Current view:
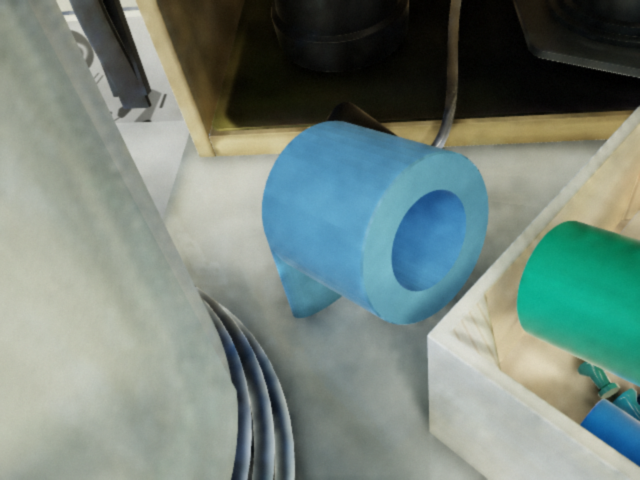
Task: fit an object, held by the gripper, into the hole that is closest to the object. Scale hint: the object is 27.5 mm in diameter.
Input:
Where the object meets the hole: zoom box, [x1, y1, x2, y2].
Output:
[250, 10, 640, 400]
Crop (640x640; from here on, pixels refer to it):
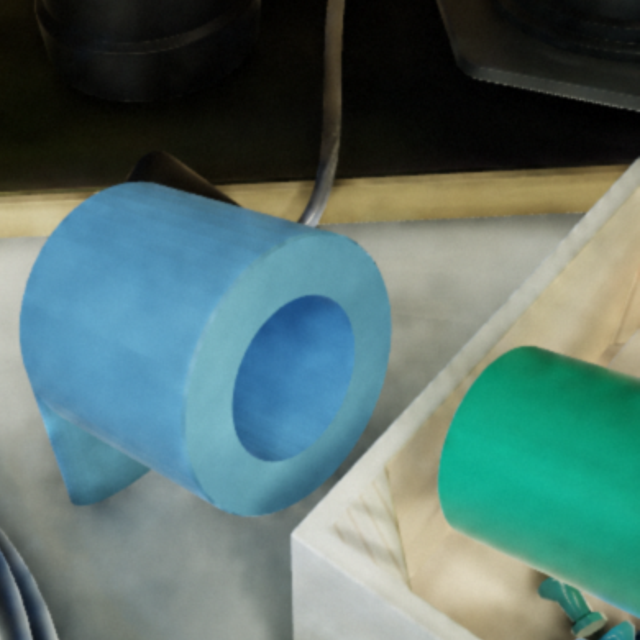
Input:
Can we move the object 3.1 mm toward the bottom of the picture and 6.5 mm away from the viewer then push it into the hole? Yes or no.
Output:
Yes. It's already straight, so go ahead.
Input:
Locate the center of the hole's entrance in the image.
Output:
[296, 379]
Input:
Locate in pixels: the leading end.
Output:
[497, 440]
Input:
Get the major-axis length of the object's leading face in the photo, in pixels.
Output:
202
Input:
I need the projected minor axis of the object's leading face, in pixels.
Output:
100
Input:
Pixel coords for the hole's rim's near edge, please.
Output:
[242, 358]
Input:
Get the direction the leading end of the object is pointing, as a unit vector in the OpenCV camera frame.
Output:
[-0.61, -0.29, 0.73]
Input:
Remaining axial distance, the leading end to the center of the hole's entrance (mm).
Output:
40.9 mm
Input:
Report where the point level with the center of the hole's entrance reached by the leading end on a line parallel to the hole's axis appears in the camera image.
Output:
[280, 353]
